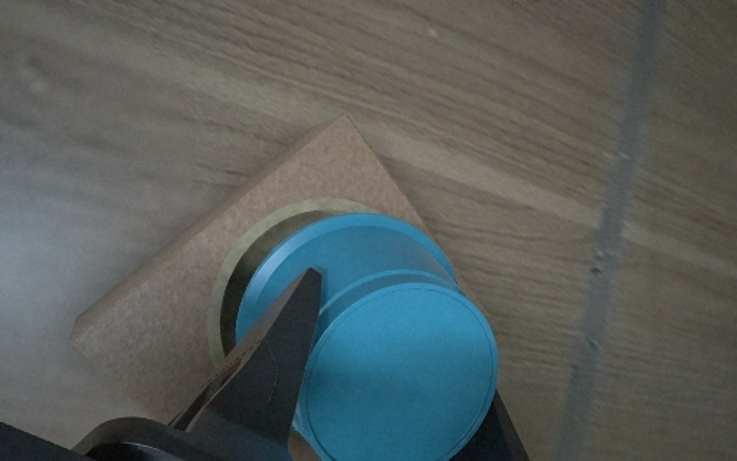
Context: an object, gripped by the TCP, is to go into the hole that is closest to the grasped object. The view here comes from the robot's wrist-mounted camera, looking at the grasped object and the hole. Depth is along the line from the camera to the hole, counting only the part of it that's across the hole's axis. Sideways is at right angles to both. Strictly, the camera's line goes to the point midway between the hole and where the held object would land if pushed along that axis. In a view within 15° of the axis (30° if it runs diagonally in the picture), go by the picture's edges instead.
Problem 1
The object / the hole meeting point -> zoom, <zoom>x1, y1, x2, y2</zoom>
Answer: <zoom>90, 61, 490, 461</zoom>
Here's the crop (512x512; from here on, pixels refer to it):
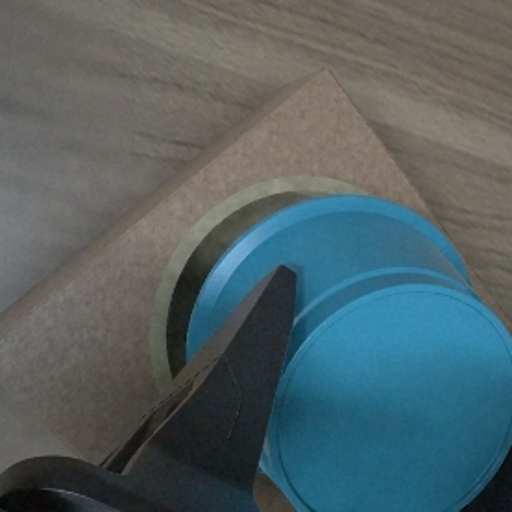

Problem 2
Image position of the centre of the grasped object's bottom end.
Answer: (338, 340)

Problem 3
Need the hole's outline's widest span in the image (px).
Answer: 278 px

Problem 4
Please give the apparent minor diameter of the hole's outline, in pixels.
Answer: 252 px

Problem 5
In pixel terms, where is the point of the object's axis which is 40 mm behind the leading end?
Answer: (399, 410)

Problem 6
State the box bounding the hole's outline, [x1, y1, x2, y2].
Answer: [166, 190, 424, 462]

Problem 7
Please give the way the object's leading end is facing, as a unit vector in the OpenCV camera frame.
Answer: [-0.33, -0.19, 0.92]

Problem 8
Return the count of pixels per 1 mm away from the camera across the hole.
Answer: 3.2

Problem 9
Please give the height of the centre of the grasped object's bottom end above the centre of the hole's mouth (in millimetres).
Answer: 26.3 mm

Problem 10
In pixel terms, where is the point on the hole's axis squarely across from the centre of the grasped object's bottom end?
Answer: (342, 344)

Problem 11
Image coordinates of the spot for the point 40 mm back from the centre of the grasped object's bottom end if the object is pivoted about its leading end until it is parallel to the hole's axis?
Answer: (417, 377)

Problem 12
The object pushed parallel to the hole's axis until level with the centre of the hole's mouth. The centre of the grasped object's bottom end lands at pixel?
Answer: (302, 323)

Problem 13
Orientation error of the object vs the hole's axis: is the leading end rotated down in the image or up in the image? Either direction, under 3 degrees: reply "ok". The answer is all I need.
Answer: Up

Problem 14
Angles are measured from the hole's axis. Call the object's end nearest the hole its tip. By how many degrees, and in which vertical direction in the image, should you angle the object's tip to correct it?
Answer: 11° down

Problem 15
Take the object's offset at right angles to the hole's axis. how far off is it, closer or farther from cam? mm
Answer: closer, 1.4 mm

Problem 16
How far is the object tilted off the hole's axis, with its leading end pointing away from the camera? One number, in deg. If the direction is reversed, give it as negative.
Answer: 0
